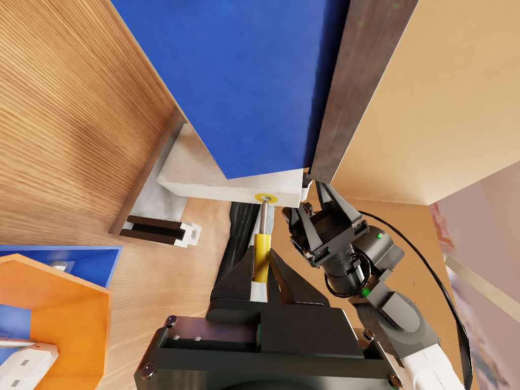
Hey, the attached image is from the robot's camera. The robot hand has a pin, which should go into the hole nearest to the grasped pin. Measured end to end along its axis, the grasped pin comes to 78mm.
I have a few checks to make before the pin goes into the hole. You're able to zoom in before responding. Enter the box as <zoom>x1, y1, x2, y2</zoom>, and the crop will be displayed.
<zoom>220, 160, 320, 260</zoom>
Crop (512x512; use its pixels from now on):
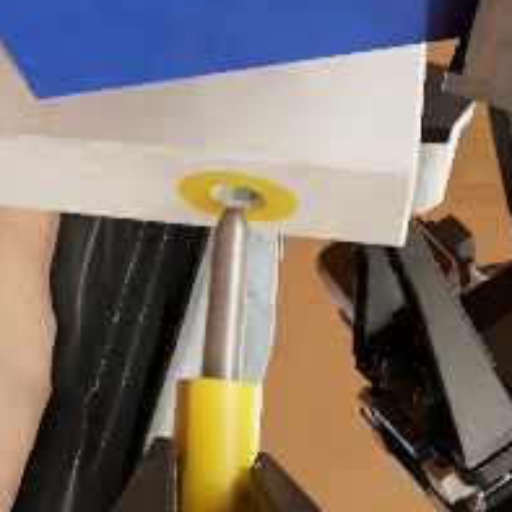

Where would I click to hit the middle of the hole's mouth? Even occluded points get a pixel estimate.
(237, 197)

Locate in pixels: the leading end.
(234, 209)

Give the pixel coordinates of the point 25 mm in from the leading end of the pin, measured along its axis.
(224, 327)

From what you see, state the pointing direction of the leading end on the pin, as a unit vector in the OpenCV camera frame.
[0.09, -0.94, 0.34]

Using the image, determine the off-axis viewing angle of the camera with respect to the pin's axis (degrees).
72

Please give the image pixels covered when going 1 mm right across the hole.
4.7

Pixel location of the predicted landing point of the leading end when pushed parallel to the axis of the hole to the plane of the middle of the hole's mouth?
(236, 197)

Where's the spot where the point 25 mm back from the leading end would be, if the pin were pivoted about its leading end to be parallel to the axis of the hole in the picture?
(215, 324)

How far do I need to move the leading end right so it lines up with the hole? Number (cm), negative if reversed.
0.02

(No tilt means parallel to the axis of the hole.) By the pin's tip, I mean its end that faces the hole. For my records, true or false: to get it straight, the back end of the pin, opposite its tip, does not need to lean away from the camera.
True

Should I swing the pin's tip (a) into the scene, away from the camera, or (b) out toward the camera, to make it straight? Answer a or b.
a

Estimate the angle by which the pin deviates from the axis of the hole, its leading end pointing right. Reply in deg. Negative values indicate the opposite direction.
-4

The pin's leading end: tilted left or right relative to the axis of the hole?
Left
